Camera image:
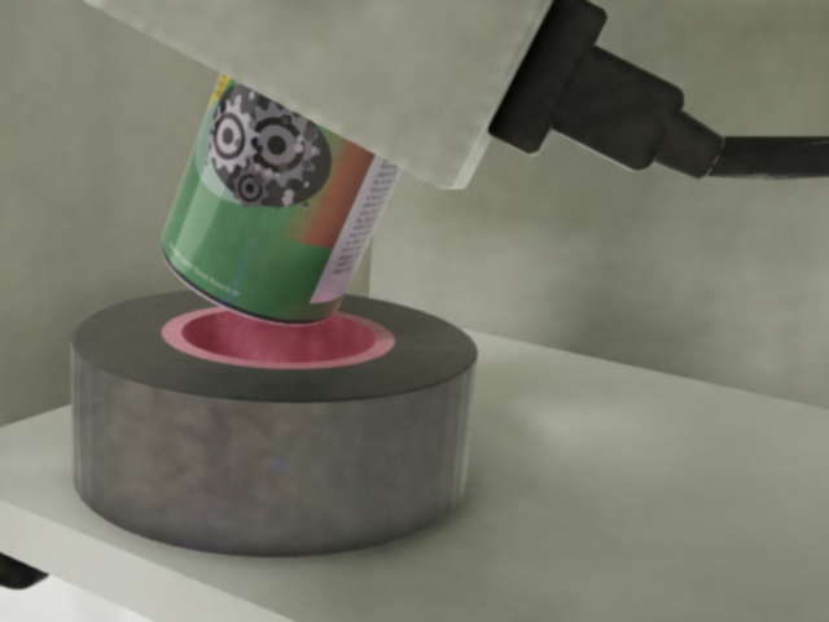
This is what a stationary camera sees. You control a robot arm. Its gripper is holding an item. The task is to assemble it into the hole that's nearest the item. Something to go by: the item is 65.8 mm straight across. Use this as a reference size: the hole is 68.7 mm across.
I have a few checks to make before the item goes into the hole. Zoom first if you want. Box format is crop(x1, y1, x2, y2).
crop(0, 70, 470, 540)
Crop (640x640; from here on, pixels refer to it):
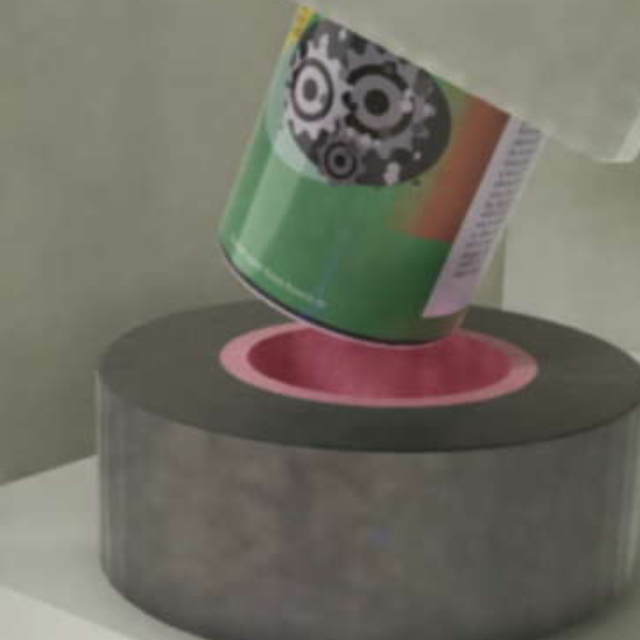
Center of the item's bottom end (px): (340,279)
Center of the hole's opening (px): (381,358)
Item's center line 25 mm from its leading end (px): (374,196)
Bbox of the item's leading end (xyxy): [218, 214, 456, 352]
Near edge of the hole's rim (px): (382,398)
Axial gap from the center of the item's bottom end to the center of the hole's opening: 20 mm
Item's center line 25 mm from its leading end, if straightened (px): (343,183)
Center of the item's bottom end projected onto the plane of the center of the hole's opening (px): (337,355)
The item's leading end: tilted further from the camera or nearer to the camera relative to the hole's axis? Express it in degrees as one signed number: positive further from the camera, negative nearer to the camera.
14.2
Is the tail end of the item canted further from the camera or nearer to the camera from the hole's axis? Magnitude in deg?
14.2 degrees nearer
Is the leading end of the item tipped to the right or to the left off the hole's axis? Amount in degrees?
18.1 degrees left
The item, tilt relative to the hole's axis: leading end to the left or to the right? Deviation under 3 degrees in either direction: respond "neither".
Left
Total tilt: 22.9 degrees
